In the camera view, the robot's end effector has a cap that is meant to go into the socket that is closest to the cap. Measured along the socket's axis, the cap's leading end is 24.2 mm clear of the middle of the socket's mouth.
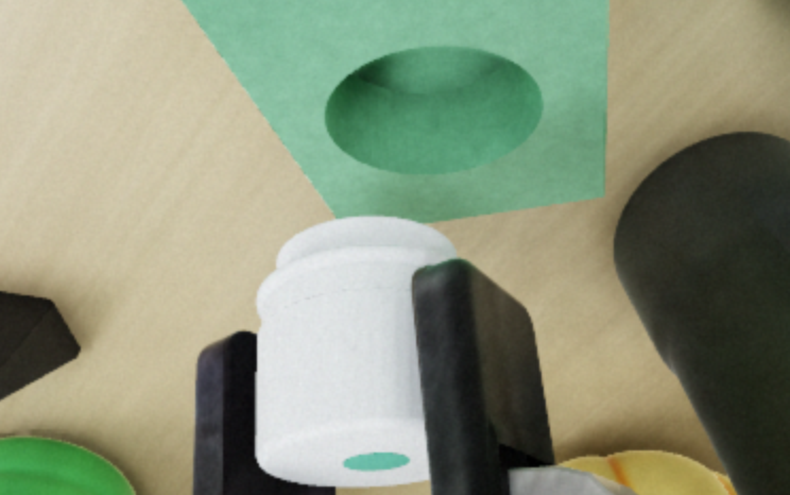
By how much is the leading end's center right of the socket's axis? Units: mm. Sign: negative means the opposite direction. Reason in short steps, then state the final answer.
Leading end at [368, 263], socket at [434, 118]
Gap along the axis ≈ 24.2 mm
Pushed straight in, it lands at [362, 120]
Its miss has a component of 71.7 px left
Scale that way ≈ 6.47 px/mm
Offset = 71.7 / 6.47 = 11.1 mm
Answer: -11.1
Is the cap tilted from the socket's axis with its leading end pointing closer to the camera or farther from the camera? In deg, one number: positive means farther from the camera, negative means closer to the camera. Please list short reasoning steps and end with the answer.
Leading end at [368, 263]
20 mm back along its center line: [373, 396]
If it were straight, that would be at [373, 400]
The difference has a component of 3.4 px closer to the camera
At about 1.88 px/mm, that's 3.4 / 1.88 = 1.8 mm
Its rear end leans asin(1.8 / 20) = 5° that way, so its leading end points farther from the camera
Answer: +5
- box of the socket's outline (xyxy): [324, 46, 542, 174]
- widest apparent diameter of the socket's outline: 219 px
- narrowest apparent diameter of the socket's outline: 127 px
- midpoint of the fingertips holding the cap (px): [365, 318]
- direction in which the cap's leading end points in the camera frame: [-0.08, -0.90, 0.44]
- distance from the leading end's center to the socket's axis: 11.1 mm
